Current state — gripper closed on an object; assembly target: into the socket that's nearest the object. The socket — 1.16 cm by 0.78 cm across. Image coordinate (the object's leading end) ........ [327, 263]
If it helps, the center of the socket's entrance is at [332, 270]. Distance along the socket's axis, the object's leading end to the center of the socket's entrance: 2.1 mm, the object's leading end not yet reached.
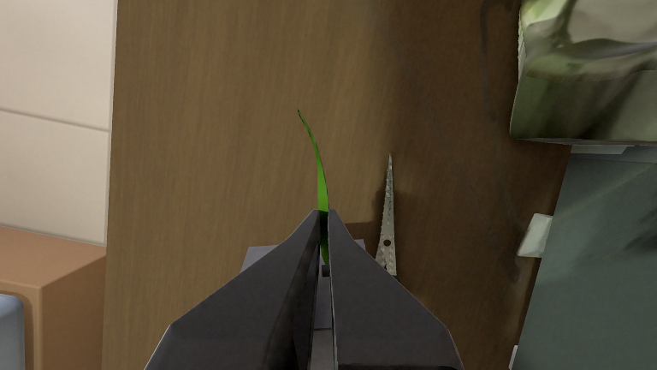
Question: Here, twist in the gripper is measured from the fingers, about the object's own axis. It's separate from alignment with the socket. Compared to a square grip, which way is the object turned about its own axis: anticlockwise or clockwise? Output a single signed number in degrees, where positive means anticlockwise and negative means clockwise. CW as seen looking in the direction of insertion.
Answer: -7
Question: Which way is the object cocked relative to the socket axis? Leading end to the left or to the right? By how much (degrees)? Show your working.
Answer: Leading end at [327, 263]
50 mm back along its center line: [320, 184]
If it were straight, that would be at [318, 183]
The difference has a component of 1.1 px to the right
At about 2.37 px/mm, that's 1.1 / 2.37 = 0.5 mm
Its tail end leans asin(0.5 / 50) = 1° that way, so its leading end points to the left
Answer: left, 1°
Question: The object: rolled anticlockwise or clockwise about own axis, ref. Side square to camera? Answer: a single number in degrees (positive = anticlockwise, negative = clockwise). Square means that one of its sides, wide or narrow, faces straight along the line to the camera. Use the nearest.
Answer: -13
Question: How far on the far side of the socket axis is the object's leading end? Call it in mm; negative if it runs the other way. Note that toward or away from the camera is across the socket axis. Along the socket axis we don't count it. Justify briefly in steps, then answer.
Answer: Leading end at [327, 263], socket at [332, 270]
Gap along the axis ≈ 2.1 mm
Pushed straight in, it lands at [327, 265]
Its miss has a component of 4.8 px further from the camera
Scale that way ≈ 1.54 px/mm
Offset = 4.8 / 1.54 = 3.1 mm
Answer: 3.1
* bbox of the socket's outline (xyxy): [321, 263, 343, 277]
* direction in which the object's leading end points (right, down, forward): [0.06, 0.84, 0.55]
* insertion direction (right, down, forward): [0.07, 0.84, 0.53]
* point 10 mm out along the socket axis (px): [331, 257]
